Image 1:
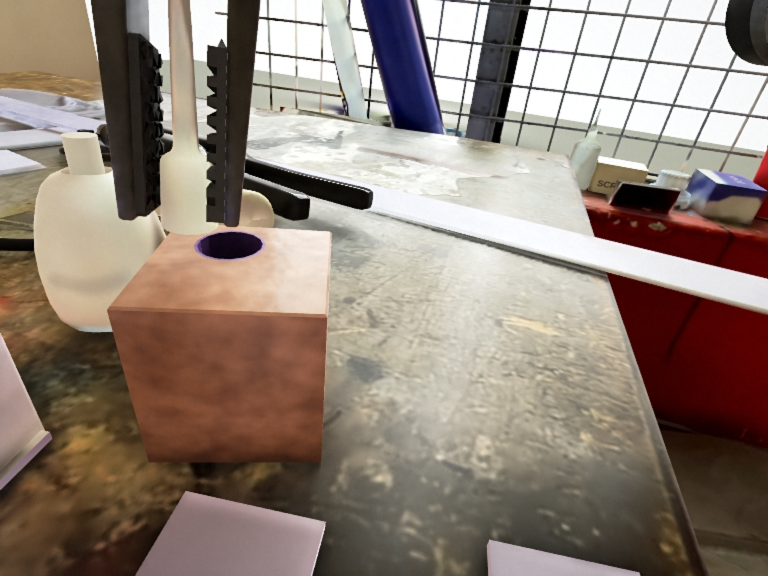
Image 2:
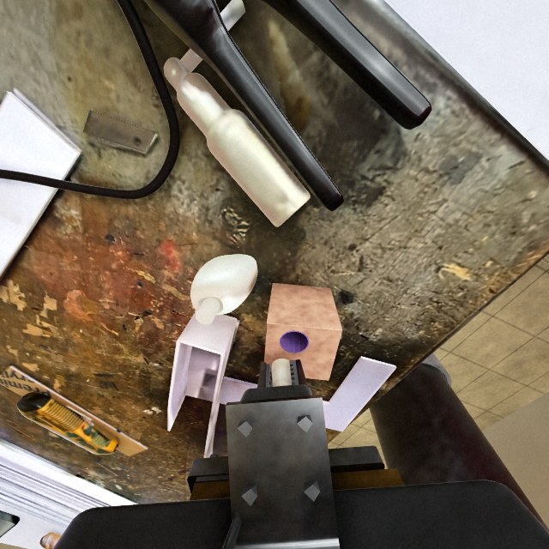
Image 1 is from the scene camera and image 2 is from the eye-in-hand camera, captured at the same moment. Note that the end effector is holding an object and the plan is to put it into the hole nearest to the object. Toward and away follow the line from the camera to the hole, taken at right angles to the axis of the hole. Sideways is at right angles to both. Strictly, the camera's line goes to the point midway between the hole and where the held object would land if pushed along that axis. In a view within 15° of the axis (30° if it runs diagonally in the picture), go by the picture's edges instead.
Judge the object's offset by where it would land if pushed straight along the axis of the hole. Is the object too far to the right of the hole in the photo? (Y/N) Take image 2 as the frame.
N

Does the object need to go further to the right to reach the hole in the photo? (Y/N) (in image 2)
Y

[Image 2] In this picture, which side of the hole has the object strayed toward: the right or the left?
It has strayed toward the left.

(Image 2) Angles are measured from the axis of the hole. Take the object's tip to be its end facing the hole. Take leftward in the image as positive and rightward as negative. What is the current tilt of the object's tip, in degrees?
4°

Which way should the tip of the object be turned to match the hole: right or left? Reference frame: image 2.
Right

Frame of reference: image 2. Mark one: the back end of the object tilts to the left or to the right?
right

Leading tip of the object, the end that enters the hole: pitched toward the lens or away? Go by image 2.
Away

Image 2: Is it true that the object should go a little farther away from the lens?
No

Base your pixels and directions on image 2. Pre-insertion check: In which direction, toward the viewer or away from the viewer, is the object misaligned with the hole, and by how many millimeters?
Away from the viewer, 11.4 mm
